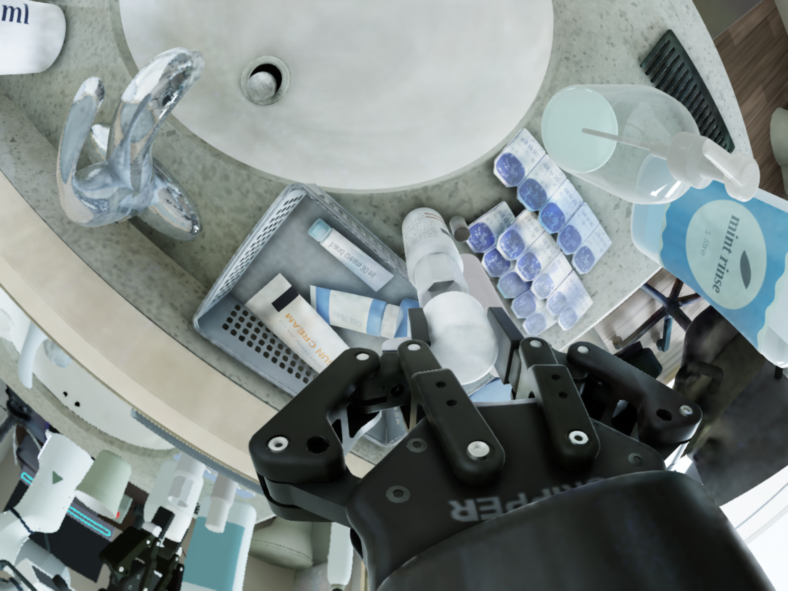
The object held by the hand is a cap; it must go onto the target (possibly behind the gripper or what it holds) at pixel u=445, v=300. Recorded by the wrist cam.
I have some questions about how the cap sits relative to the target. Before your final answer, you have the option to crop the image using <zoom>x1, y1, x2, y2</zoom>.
<zoom>390, 250, 530, 390</zoom>
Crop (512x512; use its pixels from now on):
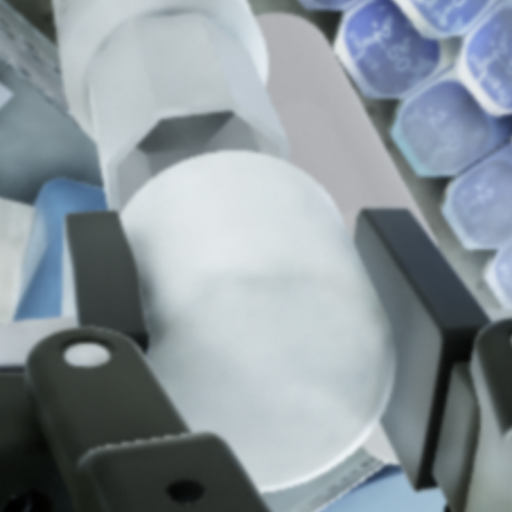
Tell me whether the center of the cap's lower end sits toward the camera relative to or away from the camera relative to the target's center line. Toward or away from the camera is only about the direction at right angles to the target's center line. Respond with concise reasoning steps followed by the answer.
Leading end at [225, 258], target at [200, 186]
Gap along the axis ≈ 12.2 mm
Pushed straight on, it lands at [211, 212]
Its miss has a component of 28.6 px away from the camera
Scale that way ≈ 5.67 px/mm
Offset = 28.6 / 5.67 = 5.0 mm
Final answer: away
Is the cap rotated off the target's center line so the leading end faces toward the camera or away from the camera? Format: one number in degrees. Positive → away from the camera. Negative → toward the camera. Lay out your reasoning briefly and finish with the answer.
Leading end at [225, 258]
30 mm back along its center line: [260, 368]
If it were straight, that would be at [265, 395]
The difference has a component of 25.8 px toward the camera
At about 6.12 px/mm, that's 25.8 / 6.12 = 4.2 mm
Its rear end leans asin(4.2 / 30) = 8° that way, so its leading end points away from the camera
Final answer: +8
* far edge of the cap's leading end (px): [254, 356]
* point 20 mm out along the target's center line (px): [223, 263]
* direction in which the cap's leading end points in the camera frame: [0.00, -0.38, 0.93]
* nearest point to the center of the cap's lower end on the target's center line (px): [214, 231]
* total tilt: 8°
